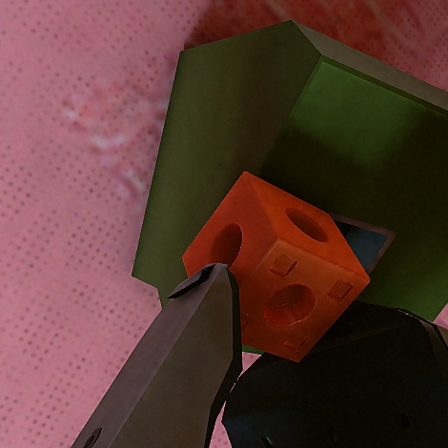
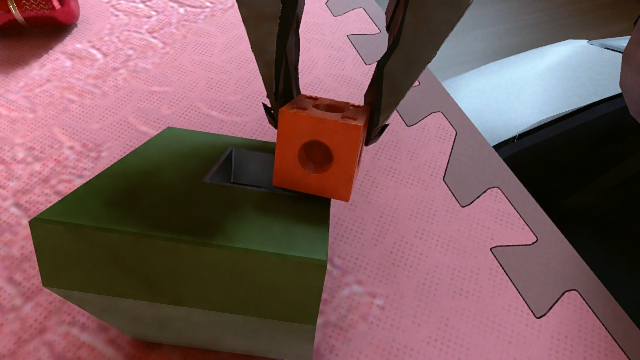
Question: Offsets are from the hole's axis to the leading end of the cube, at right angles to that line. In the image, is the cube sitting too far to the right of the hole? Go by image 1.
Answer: No

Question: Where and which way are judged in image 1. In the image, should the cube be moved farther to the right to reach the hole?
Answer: Yes

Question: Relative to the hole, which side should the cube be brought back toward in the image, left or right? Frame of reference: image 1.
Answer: Right

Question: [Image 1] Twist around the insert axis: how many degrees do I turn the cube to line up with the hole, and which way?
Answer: 9°, counterclockwise

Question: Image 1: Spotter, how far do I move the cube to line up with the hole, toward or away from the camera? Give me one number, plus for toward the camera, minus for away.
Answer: -15.9 mm

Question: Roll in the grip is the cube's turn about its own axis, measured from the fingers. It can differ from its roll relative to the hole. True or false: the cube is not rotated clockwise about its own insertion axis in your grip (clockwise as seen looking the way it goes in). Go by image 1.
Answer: False

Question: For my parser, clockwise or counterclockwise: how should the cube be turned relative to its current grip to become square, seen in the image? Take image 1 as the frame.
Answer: counterclockwise

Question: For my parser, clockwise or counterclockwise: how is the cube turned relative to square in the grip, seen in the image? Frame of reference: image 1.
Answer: clockwise
